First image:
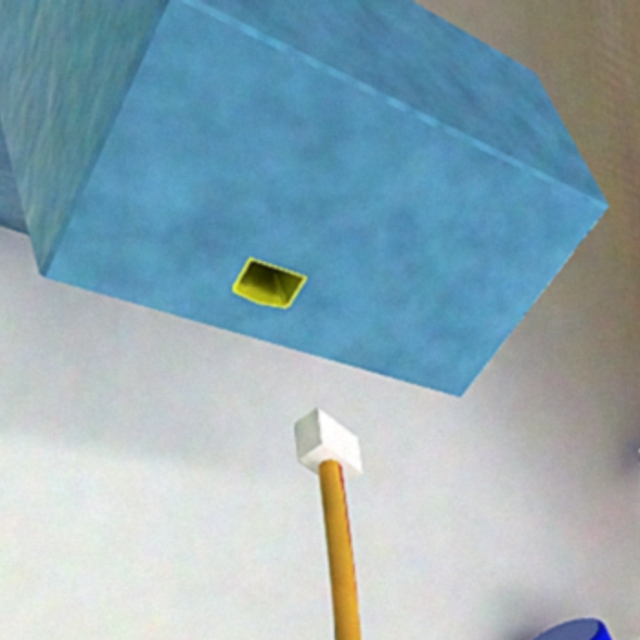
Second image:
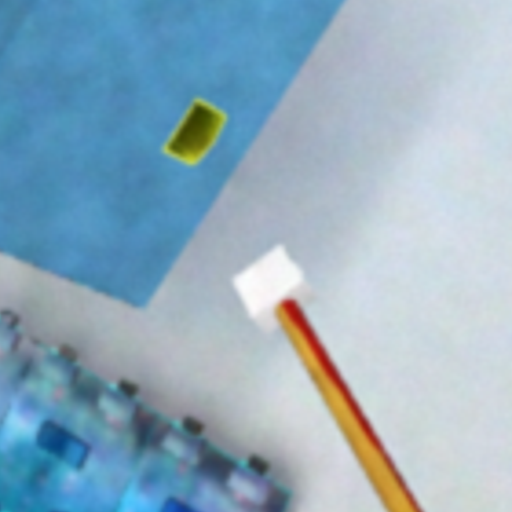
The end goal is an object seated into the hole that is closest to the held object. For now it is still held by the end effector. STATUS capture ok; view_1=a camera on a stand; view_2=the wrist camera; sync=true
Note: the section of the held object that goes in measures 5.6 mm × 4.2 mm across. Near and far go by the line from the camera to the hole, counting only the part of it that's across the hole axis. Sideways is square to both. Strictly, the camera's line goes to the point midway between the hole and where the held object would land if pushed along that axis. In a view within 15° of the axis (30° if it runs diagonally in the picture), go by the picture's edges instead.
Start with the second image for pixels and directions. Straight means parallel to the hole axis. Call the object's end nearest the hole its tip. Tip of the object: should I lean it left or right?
Left.
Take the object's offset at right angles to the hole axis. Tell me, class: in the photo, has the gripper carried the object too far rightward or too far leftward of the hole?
It has carried it too far leftward.
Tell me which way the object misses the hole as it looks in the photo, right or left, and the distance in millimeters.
Left, 5 millimeters
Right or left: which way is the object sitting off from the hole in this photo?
left
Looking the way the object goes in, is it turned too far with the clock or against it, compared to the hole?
With it
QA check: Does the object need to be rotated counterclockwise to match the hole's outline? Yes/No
Yes
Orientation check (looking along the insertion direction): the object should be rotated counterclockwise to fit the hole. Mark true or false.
True
